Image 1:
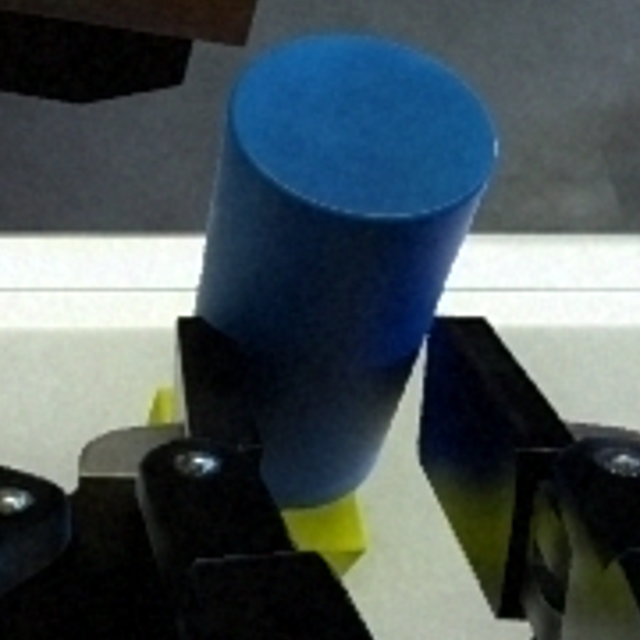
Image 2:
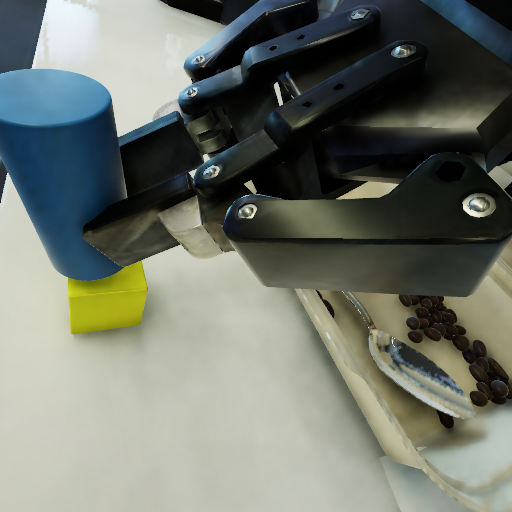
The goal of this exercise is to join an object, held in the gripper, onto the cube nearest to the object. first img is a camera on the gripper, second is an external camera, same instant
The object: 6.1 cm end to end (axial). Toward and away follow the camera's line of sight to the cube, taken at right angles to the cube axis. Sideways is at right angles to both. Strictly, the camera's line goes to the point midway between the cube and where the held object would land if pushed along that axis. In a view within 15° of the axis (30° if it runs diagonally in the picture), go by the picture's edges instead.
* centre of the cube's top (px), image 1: (260, 466)
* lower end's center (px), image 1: (279, 421)
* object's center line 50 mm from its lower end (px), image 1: (349, 187)
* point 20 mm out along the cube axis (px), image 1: (289, 413)
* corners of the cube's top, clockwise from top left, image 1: (154, 385), (333, 374), (372, 551), (180, 567)
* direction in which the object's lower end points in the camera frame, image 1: [-0.07, 0.65, 0.76]
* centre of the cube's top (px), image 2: (106, 264)
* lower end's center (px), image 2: (93, 250)
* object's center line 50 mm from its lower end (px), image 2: (59, 131)
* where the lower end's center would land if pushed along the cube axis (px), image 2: (93, 260)
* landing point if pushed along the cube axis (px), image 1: (271, 437)
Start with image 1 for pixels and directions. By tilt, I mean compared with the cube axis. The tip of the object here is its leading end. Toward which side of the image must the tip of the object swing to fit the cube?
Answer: Left
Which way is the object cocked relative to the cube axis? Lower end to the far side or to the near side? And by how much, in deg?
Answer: near side, 8 degrees
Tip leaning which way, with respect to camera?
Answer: Toward the camera.
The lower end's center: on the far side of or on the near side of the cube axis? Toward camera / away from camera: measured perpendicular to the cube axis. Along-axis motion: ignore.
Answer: far side
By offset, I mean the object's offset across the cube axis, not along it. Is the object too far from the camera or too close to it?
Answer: Too far from the camera, by 5.1 mm.
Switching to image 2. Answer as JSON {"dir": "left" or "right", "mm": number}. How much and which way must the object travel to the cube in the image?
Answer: {"dir": "right", "mm": 4.7}
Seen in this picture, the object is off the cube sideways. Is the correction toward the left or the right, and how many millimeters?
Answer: Toward the right, 4.7 mm
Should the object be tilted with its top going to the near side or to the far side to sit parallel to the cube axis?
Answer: far side
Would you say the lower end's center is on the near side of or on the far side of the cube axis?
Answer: far side
